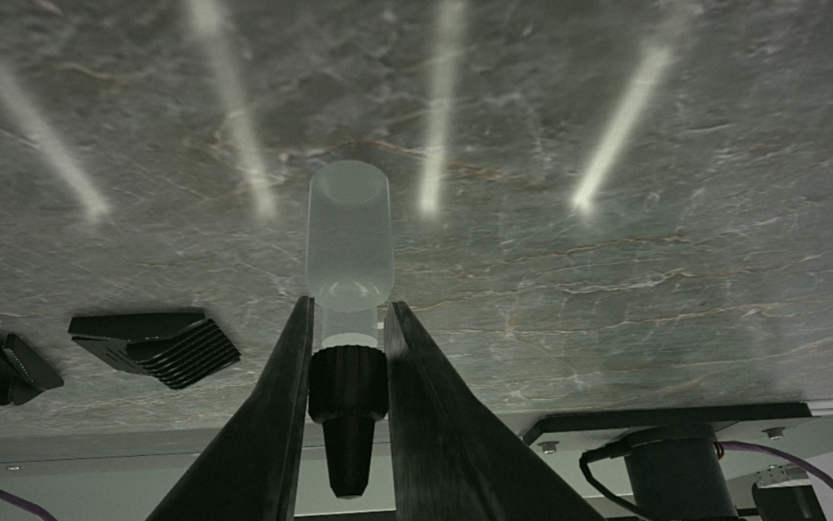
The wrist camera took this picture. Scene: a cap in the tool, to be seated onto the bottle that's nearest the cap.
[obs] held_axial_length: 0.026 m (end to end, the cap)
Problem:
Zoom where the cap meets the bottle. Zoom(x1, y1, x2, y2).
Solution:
zoom(190, 241, 470, 521)
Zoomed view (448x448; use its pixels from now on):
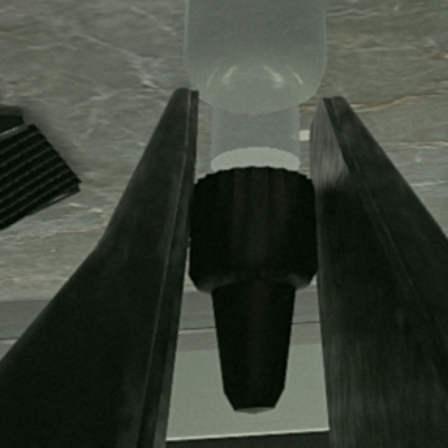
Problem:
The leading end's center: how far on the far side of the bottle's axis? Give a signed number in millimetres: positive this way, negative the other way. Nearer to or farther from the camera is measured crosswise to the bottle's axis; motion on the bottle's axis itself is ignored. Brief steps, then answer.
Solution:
Leading end at (253, 187), bottle at (255, 164)
Gap along the axis ≈ 4.3 mm
Pushed straight on, it lands at (253, 155)
Its miss has a component of 9.6 px closer to the camera
Scale that way ≈ 2.97 px/mm
Offset = 9.6 / 2.97 = 3.2 mm
Final answer: -3.2
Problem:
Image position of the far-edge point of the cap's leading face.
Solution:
(253, 206)
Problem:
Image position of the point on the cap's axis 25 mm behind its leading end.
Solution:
(254, 405)
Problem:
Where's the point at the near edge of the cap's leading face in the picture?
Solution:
(253, 165)
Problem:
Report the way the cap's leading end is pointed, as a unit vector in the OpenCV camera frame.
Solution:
[-0.07, -0.87, 0.49]
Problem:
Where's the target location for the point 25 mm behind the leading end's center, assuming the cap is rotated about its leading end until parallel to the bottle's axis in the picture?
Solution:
(252, 404)
